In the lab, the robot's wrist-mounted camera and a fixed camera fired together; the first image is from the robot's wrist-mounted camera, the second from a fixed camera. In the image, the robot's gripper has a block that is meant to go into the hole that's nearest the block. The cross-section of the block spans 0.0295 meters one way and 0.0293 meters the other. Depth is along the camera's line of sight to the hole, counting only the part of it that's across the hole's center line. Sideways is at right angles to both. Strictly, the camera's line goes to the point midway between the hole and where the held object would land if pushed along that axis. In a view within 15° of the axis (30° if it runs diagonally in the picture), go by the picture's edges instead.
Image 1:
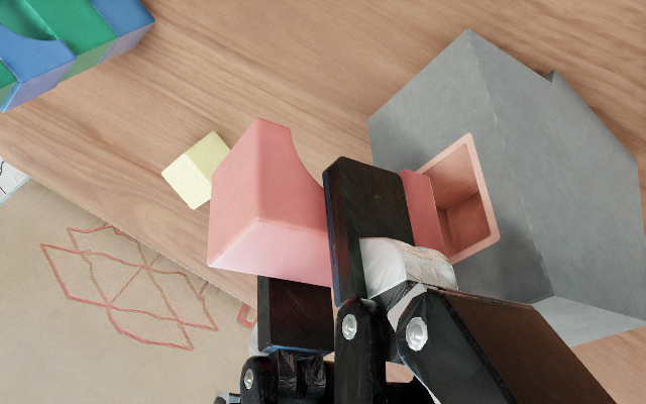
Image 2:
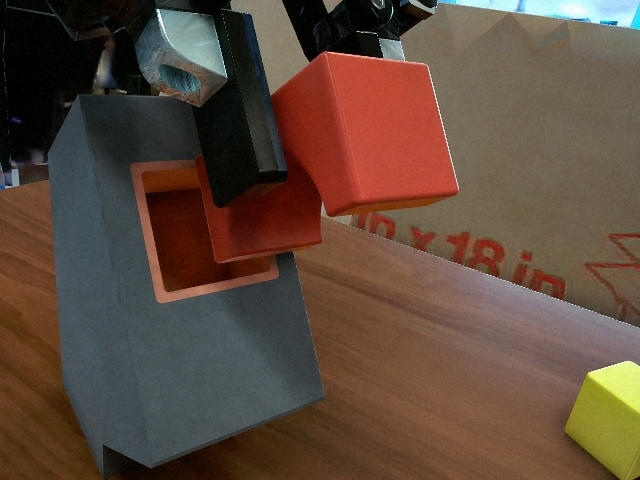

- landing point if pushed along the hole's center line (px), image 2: [248, 207]
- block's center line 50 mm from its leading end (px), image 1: [265, 201]
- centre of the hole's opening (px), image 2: [209, 224]
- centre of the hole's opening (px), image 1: [437, 211]
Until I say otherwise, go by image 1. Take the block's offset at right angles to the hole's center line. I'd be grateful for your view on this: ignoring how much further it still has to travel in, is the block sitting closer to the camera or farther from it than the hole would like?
farther
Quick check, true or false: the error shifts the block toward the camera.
False
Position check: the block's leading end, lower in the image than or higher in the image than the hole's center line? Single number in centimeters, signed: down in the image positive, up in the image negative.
1.07
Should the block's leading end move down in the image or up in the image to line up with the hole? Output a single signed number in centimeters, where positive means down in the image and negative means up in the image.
-1.07
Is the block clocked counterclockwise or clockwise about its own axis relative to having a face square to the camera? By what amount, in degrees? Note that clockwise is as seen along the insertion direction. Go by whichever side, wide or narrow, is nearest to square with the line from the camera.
counterclockwise, 34 degrees
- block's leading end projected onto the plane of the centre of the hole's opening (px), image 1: [409, 238]
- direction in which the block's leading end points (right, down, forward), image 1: [0.83, 0.23, 0.51]
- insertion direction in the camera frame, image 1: [0.82, 0.26, 0.51]
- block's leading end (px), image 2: [251, 206]
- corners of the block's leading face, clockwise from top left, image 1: [372, 216], [430, 175], [449, 263], [382, 297]
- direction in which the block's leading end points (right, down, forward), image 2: [-0.58, 0.21, 0.79]
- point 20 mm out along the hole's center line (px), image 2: [243, 206]
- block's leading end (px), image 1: [406, 237]
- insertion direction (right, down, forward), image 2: [-0.57, 0.18, 0.80]
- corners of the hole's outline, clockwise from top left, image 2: [140, 171], [248, 164], [271, 271], [164, 292]
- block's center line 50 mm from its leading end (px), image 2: [365, 144]
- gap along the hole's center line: 0.14 cm
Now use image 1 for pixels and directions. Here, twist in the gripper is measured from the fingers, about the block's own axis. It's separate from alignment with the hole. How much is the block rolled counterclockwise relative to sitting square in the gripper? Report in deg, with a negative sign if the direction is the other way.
-1
